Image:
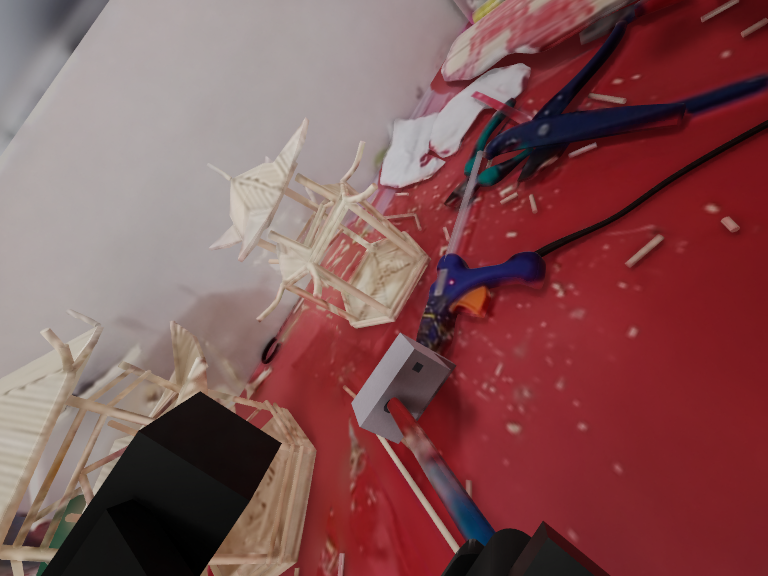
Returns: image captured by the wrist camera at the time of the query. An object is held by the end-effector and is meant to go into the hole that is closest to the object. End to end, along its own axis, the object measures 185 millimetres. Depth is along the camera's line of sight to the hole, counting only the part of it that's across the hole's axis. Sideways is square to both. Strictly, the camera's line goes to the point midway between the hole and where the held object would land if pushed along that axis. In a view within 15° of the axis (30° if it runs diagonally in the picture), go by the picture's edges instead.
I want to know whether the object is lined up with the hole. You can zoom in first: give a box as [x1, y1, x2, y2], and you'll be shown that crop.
[350, 370, 450, 470]
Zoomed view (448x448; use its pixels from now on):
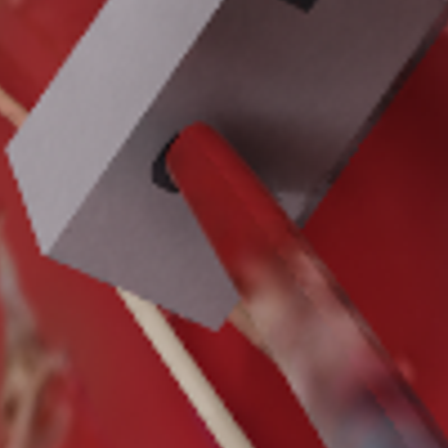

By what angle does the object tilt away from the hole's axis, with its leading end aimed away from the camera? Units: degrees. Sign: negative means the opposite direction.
-5

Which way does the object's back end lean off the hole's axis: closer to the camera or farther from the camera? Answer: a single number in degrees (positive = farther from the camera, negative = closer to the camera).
5

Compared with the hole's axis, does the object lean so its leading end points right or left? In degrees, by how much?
4° left

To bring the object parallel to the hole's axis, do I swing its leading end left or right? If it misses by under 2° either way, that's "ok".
right

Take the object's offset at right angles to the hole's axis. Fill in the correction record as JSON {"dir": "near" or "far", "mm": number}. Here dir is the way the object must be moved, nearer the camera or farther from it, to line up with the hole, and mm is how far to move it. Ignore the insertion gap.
{"dir": "far", "mm": 4.3}

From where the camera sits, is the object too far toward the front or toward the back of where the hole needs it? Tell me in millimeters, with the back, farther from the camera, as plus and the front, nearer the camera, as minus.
-4.3 mm

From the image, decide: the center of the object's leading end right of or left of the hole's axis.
right
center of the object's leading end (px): (192, 149)
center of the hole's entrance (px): (183, 160)
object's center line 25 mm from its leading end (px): (260, 249)
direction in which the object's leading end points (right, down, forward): [-0.37, -0.27, 0.89]
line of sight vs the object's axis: 42°
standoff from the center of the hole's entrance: 4.2 mm
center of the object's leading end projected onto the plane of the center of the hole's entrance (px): (184, 134)
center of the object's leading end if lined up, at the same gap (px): (191, 175)
